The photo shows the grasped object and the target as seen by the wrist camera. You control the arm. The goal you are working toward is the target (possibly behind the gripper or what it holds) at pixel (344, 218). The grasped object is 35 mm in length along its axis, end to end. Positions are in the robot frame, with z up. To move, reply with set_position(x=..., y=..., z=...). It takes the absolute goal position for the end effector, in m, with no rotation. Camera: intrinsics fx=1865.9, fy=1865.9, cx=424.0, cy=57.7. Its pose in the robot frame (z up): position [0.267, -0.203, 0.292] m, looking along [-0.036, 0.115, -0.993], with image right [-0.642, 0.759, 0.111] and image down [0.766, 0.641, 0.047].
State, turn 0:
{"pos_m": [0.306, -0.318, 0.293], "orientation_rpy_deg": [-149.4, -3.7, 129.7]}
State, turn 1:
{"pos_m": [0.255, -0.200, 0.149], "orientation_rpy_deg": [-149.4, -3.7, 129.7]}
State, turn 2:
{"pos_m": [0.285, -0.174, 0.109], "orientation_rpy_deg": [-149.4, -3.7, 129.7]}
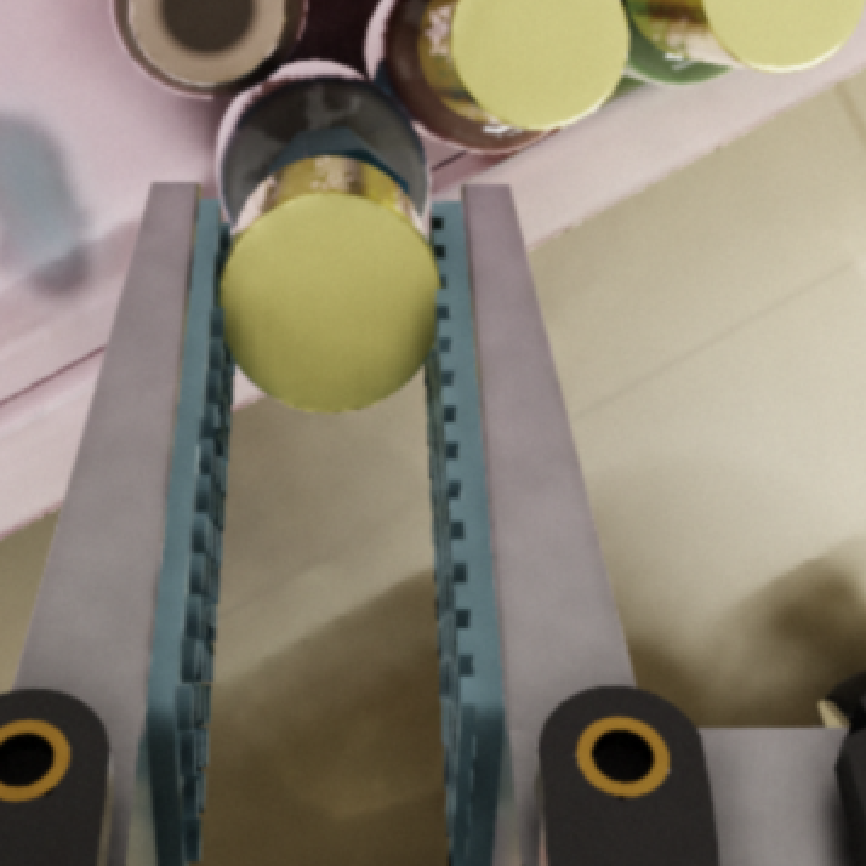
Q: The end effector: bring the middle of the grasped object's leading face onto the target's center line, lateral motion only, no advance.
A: set_position(x=0.282, y=-0.174, z=0.109)
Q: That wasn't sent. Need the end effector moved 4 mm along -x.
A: set_position(x=0.281, y=-0.174, z=0.109)
